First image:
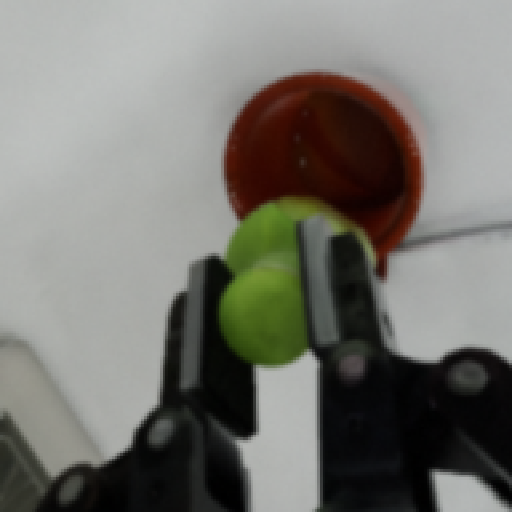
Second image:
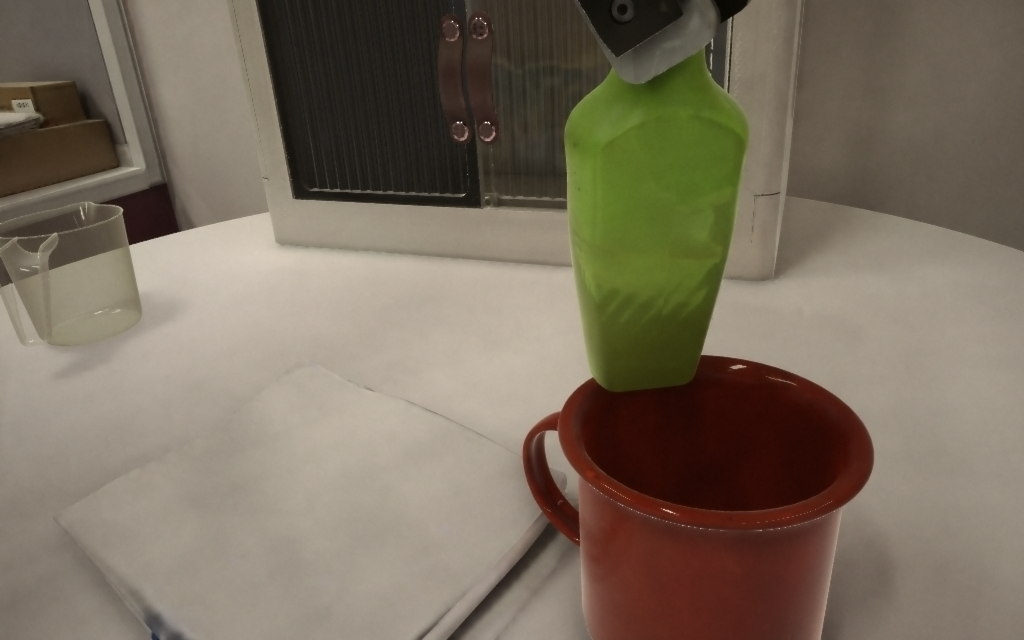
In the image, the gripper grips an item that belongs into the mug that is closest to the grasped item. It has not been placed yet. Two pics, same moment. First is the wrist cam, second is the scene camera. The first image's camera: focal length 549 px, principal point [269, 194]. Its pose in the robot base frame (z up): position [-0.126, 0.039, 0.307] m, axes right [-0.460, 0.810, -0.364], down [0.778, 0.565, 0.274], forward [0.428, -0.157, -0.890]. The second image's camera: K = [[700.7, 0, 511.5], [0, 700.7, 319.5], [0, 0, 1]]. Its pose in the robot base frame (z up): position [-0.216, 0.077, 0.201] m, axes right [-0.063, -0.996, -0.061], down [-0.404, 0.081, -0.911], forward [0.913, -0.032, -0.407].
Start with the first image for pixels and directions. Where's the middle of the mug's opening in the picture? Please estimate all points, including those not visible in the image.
[315, 178]
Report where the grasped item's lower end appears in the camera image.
[325, 234]
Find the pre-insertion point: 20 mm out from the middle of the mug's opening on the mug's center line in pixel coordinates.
[301, 191]
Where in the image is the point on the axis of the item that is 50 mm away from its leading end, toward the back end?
[309, 256]
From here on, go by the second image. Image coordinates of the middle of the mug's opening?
[707, 420]
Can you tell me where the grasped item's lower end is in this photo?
[641, 363]
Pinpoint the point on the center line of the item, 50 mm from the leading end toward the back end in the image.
[650, 227]
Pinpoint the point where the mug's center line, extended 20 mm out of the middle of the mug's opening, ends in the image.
[711, 362]
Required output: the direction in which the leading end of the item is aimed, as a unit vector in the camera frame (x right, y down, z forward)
[0.07, 0.77, 0.64]
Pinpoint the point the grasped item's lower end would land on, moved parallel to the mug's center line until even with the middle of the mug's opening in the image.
[640, 404]
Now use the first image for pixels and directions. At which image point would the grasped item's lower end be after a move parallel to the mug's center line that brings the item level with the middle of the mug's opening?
[334, 223]
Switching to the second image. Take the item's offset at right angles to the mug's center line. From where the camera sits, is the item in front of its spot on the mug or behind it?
behind
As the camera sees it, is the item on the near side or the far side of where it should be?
the far side
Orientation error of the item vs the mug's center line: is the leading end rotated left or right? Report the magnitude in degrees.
Left, 3 deg
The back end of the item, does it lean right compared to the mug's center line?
Yes
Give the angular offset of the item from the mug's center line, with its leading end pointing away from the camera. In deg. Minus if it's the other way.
15
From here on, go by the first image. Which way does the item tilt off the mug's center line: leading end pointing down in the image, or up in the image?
Down
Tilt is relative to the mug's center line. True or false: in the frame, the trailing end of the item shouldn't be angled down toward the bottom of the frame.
False
